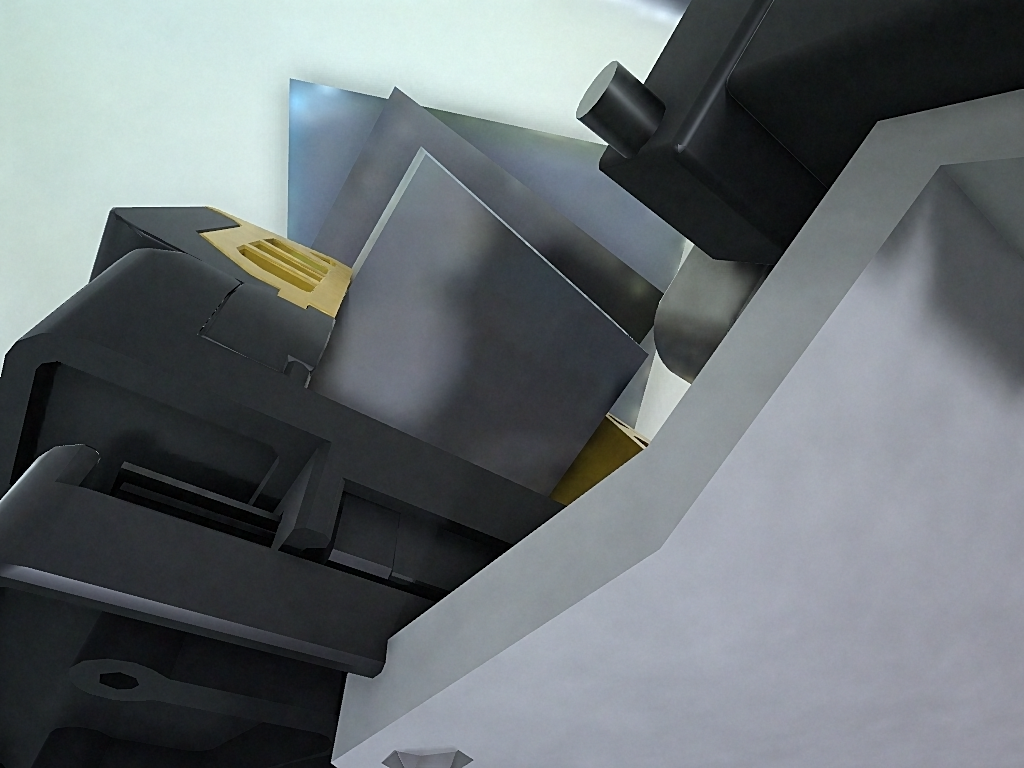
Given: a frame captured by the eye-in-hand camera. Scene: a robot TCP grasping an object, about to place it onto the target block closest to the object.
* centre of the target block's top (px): [478, 310]
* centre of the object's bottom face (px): [461, 353]
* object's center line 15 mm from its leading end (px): [468, 377]
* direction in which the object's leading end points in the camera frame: [-0.18, -0.44, 0.88]
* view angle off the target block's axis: 14°
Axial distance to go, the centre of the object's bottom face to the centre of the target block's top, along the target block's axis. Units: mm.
Hard to tell from nearly end-on: about 6 to 22 mm. A side view would help.
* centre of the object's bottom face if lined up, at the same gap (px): [480, 318]
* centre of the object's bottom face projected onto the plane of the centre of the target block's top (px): [460, 344]
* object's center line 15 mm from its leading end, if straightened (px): [463, 372]
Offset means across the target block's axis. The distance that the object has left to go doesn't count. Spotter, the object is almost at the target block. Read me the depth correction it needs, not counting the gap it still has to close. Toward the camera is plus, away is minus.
+9 mm
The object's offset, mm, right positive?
-6 mm
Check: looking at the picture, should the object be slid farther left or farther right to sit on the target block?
Farther right
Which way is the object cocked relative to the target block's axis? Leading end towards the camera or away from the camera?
towards
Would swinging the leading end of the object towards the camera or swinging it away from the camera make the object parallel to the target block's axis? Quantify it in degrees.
6° away
